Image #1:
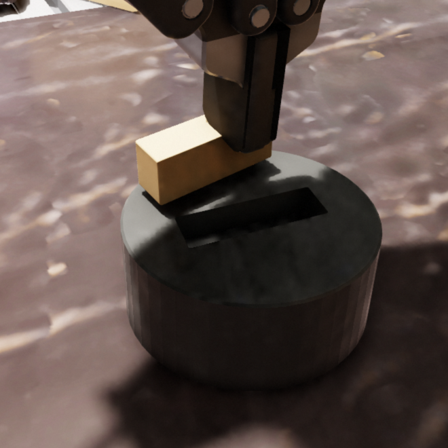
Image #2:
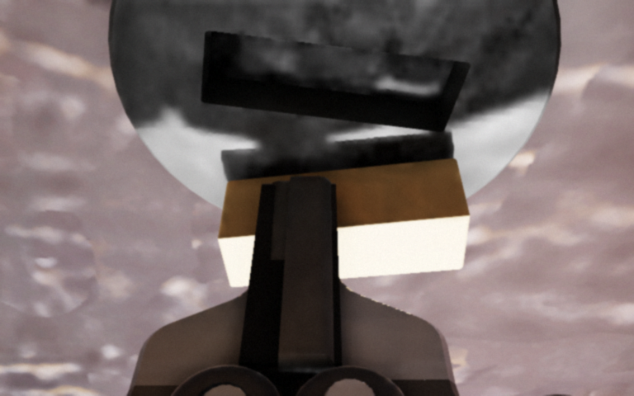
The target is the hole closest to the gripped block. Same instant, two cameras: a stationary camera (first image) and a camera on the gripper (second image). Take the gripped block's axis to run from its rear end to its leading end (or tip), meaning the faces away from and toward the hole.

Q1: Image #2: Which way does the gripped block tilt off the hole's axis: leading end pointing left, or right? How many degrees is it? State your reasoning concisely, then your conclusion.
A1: Leading end at [341, 195]
10 mm back along its center line: [342, 233]
If it were straight, that would be at [341, 233]
The difference has a component of 1.4 px right
At about 5.77 px/mm, that's 1.4 / 5.77 = 0.2 mm
Its rear end leans asin(0.2 / 10) = 1° that way, so its leading end points left
=> Left, 1 deg
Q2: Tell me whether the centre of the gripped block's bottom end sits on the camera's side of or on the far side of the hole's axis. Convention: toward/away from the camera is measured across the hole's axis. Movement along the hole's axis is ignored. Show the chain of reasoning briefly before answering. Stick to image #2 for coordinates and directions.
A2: Image #2: leading end at [341, 195], hole at [332, 83]
Image #1: leading end at [207, 170], hole at [252, 215]
Let g be the gap along the axis, d the offset away from image #2's camera, and s the offset to the right in image #2
s ≈ 2.0 mm
In image #2 it looks 20.3 mm out along the axis: 0.54 g + 0.84 d - 0.01 s = 20.3
In image #1 it looks 12.7 mm out along the axis: 0.8 g + 0.49 d - 0.34 s = 12.7
Solving: g = 3.1 mm, d = 22.2 mm
=> Far side
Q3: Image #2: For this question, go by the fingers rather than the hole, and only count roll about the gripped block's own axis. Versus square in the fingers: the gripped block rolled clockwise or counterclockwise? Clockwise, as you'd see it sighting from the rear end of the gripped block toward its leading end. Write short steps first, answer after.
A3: Across its leading end, its midline runs from [231, 205] to [455, 184]
Square in the fingers, that would run from [229, 195] to [454, 194]
So it's rolled about 7° counterclockwise
=> Counterclockwise
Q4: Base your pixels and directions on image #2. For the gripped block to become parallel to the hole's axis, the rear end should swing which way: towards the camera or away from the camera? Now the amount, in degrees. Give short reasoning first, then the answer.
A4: If it were straight, the gripped block would be seen about 42° from end-on
It's seen about 42° from end-on
Its rear end leans 42 - 42 = 0°
=> 0 deg
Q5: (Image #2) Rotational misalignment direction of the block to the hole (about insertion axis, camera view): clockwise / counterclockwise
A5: counterclockwise
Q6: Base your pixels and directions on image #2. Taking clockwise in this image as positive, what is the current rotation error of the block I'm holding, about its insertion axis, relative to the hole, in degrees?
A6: -15°
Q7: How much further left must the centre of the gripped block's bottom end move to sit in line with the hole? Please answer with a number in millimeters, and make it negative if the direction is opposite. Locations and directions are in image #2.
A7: 2.0
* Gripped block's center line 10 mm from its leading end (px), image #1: [206, 141]
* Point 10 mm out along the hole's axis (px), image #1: [253, 186]
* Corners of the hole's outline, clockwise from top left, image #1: [171, 218], [307, 186], [331, 212], [189, 248]
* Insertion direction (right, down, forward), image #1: [-0.05, 0.80, 0.59]
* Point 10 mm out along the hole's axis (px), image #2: [331, 118]
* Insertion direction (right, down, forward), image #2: [0.03, -0.67, 0.74]
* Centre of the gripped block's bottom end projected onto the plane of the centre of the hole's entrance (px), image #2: [341, 184]
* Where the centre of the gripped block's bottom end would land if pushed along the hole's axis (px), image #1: [207, 179]
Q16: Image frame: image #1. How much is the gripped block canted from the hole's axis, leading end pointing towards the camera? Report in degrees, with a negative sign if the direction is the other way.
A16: -1
